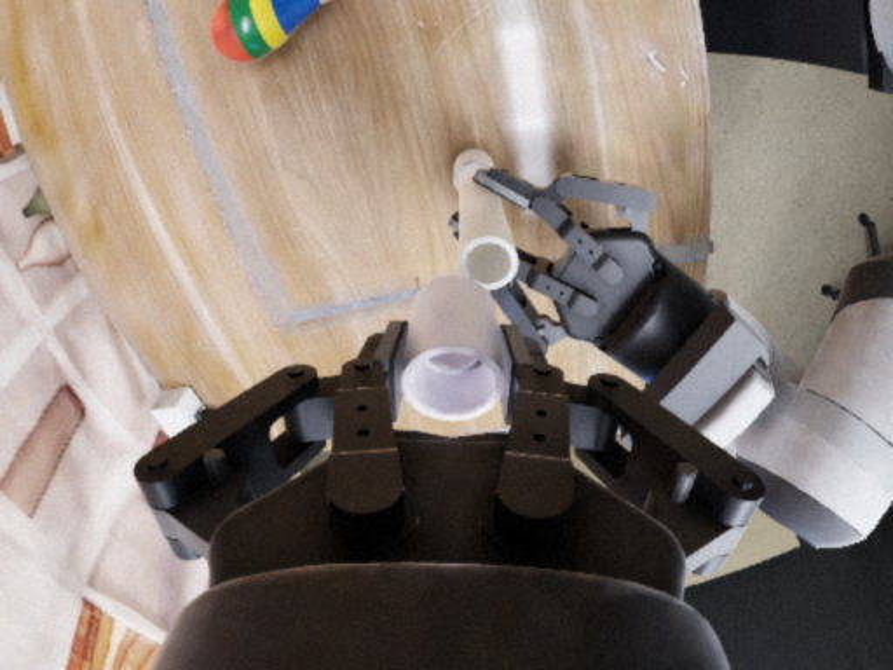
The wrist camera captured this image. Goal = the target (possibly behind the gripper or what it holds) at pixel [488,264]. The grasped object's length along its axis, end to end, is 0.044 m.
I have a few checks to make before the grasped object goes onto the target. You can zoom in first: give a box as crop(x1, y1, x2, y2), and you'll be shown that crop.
crop(310, 200, 540, 430)
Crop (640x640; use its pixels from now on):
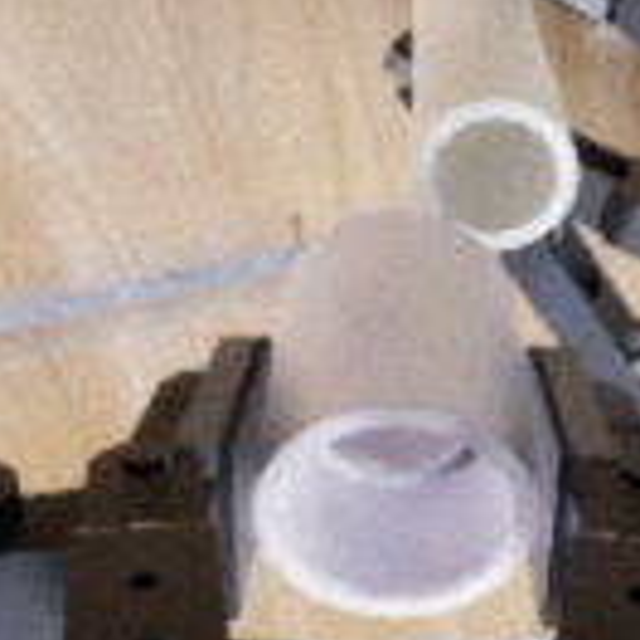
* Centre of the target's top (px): (495, 178)
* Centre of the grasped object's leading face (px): (397, 311)
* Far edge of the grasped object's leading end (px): (404, 402)
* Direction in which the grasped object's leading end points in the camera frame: [0.02, -0.60, 0.80]
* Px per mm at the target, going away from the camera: 5.6
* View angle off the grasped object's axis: 34°
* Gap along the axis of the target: 25 mm
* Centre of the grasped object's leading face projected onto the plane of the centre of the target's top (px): (399, 226)
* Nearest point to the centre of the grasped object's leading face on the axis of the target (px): (505, 258)
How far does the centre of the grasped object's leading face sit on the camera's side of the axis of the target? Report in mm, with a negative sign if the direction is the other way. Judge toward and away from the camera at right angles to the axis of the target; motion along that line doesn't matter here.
-8
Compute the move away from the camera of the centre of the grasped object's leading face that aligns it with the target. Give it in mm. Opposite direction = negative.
-8
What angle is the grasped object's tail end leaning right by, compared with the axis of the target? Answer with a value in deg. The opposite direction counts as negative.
0
